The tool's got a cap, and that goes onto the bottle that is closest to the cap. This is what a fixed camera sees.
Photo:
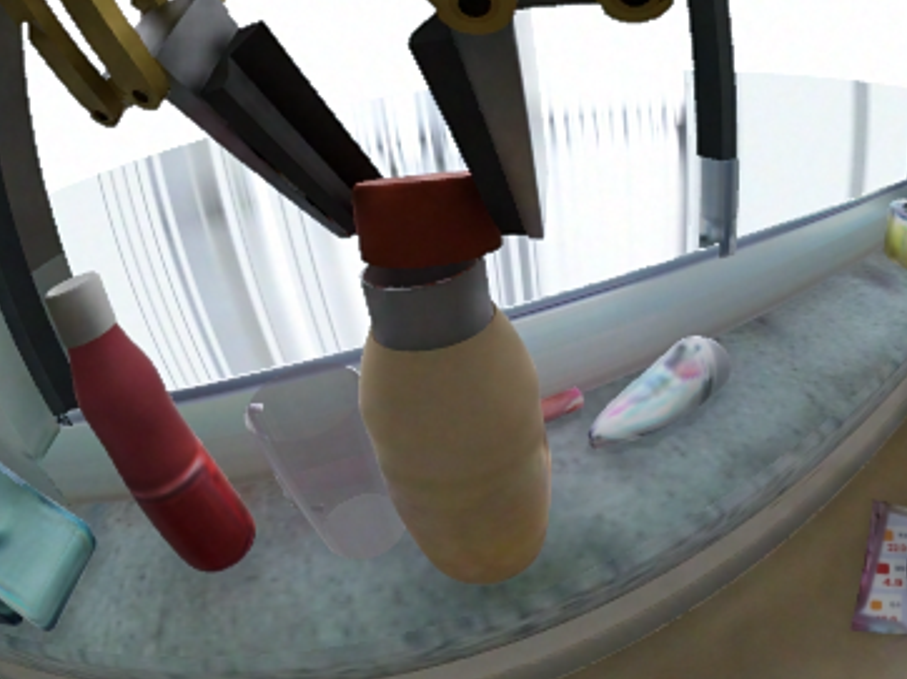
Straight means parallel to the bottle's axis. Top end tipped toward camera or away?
away

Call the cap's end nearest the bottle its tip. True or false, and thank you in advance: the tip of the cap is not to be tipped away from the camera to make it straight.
False

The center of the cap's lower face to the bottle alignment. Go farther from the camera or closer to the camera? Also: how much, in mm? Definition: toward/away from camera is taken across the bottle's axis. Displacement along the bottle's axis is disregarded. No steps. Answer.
Closer, 0.3 mm

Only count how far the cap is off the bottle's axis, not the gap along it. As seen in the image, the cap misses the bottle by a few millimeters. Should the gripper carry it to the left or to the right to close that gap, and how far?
To the left, 3.5 mm
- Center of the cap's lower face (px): (431, 248)
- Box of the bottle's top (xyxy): [358, 239, 484, 291]
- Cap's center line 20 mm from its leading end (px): (424, 176)
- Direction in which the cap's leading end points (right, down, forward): [0.07, 0.97, 0.24]
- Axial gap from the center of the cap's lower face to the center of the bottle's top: 3.4 mm
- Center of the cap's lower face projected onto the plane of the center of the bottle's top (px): (433, 259)
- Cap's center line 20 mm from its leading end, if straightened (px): (419, 178)
